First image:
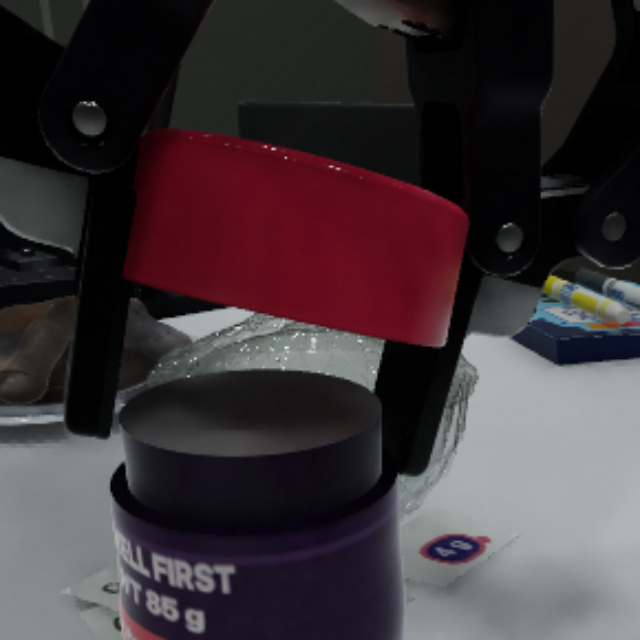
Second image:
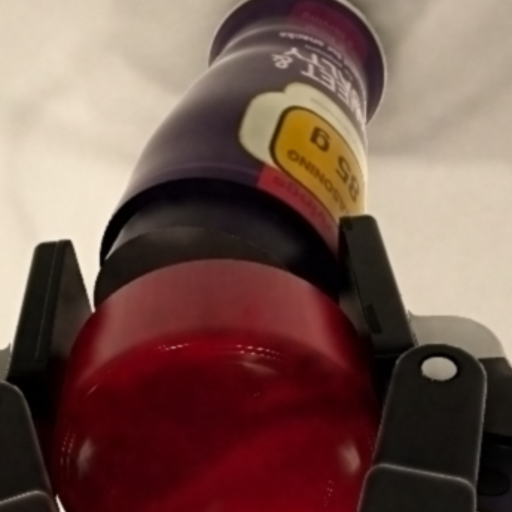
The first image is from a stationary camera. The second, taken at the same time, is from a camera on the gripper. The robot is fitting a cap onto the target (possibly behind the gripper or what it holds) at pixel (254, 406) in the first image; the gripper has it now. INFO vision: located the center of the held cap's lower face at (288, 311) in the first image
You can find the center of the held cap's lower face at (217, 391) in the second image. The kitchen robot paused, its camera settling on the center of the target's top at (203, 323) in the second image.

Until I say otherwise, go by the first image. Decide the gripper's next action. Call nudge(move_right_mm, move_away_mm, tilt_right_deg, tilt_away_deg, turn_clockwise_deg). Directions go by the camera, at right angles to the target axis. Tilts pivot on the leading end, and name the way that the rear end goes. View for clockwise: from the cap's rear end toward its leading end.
nudge(-6.4, 0.2, -13, -10, 0)
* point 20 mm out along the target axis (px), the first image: (245, 283)
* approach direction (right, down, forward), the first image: [-0.03, 0.90, 0.43]
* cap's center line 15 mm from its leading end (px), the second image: (219, 451)
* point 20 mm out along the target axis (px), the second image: (174, 401)
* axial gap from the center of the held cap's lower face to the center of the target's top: 15.6 mm
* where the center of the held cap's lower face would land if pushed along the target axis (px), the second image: (237, 330)
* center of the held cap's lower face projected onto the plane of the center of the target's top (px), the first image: (293, 405)
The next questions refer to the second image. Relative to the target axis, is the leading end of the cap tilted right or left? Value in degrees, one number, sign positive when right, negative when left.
-11.1
